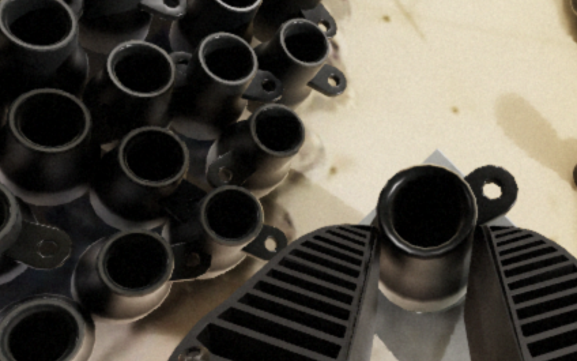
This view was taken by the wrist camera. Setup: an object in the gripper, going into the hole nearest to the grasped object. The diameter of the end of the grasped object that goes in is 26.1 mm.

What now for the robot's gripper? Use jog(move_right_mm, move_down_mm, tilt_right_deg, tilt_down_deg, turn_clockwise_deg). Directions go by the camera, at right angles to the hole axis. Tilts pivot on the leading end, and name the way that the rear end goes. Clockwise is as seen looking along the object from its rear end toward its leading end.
jog(0.2, -0.6, -14, 3, 0)
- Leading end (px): (424, 258)
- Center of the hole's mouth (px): (429, 258)
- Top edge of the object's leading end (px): (425, 206)
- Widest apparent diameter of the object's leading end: 108 px
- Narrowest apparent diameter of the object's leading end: 105 px
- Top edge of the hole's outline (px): (430, 204)
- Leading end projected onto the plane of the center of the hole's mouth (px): (428, 260)
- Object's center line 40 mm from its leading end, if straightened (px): (374, 224)
